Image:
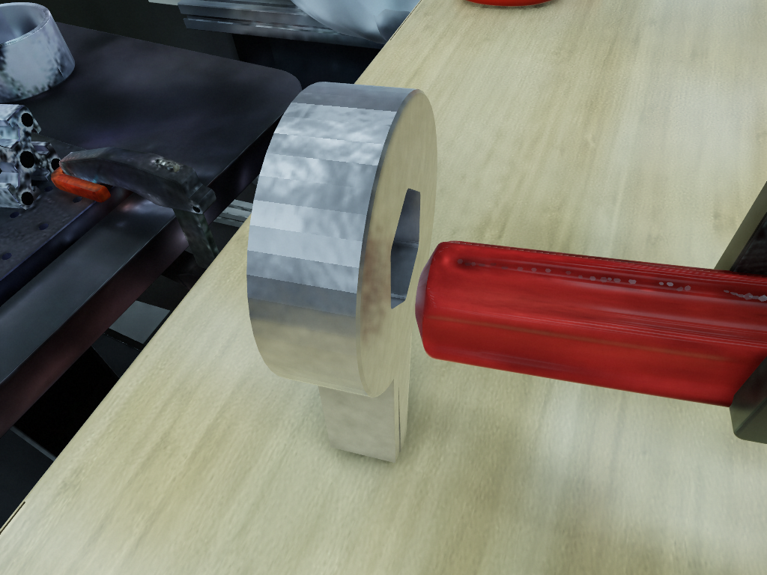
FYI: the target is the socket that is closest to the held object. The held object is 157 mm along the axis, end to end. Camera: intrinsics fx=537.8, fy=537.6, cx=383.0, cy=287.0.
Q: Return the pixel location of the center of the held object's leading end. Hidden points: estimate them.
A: (418, 294)
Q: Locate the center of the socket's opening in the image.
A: (406, 248)
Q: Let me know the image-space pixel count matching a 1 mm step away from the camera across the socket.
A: 0.9
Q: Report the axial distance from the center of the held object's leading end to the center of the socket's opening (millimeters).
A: 4.8
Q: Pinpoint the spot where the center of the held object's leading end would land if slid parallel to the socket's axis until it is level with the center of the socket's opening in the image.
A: (397, 290)
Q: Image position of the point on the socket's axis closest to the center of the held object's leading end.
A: (426, 251)
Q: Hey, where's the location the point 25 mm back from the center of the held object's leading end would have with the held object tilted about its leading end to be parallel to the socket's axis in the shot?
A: (531, 313)
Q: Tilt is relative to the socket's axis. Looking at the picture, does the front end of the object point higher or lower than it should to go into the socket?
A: lower
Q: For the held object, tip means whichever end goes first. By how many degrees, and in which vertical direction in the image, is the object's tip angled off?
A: 2° down
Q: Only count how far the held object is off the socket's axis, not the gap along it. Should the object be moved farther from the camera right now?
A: Yes
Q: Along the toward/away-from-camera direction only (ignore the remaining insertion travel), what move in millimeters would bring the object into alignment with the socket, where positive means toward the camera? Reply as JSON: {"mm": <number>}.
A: {"mm": -2.0}
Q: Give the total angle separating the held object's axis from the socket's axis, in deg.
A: 2
